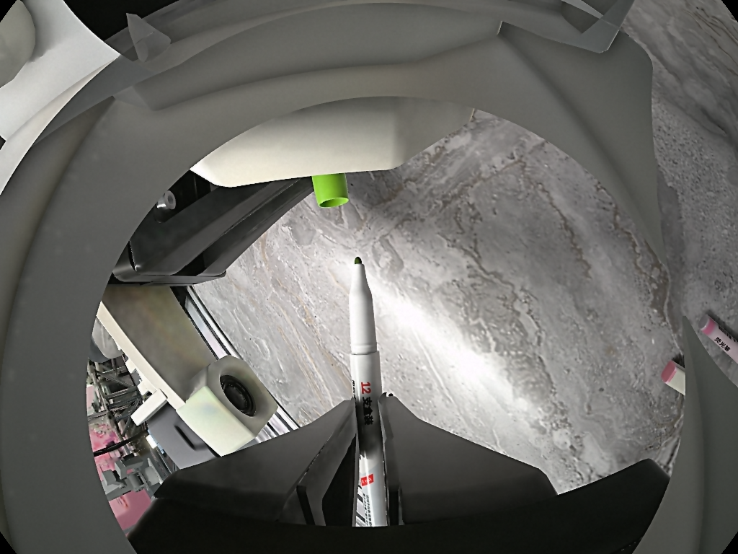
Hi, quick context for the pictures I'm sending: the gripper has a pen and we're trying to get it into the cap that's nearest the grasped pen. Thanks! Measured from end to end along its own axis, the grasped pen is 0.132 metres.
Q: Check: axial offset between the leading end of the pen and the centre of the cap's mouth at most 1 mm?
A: no
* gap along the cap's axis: 20.2 mm
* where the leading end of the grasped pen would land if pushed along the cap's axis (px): (346, 200)

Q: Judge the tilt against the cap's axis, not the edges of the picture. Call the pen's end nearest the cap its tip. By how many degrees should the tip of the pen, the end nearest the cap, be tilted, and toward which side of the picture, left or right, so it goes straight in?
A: 7° to the left
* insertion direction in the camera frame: [-0.20, -0.98, 0.02]
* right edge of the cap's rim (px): (347, 200)
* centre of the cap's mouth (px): (333, 202)

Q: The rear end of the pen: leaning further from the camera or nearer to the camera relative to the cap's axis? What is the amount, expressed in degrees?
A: 4 degrees nearer
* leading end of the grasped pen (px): (357, 256)
